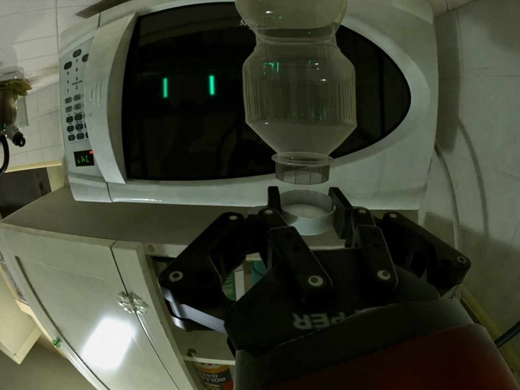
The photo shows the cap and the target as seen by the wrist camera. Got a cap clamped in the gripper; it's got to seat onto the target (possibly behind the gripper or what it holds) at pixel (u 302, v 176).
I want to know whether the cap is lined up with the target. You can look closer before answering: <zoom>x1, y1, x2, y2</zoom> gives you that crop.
<zoom>250, 150, 350, 250</zoom>
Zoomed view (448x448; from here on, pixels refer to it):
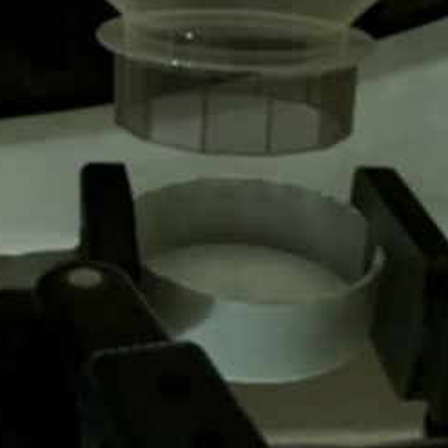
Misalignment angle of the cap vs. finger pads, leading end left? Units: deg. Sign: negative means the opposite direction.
-1
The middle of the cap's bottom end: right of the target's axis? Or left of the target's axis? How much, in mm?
right, 3.9 mm
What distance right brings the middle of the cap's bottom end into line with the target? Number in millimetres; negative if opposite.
-3.9
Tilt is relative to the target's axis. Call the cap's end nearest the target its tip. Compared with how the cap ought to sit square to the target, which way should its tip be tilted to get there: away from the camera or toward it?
Away from the camera
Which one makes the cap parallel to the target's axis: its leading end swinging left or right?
left
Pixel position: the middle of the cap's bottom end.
[252, 231]
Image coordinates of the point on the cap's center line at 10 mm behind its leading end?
[246, 289]
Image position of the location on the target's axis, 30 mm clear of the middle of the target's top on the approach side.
[222, 309]
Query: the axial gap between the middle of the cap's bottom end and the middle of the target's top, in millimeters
17.2 mm
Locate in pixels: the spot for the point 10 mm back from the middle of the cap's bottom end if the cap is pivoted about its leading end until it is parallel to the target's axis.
[248, 292]
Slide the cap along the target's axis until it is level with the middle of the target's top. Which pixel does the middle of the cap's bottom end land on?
[260, 120]
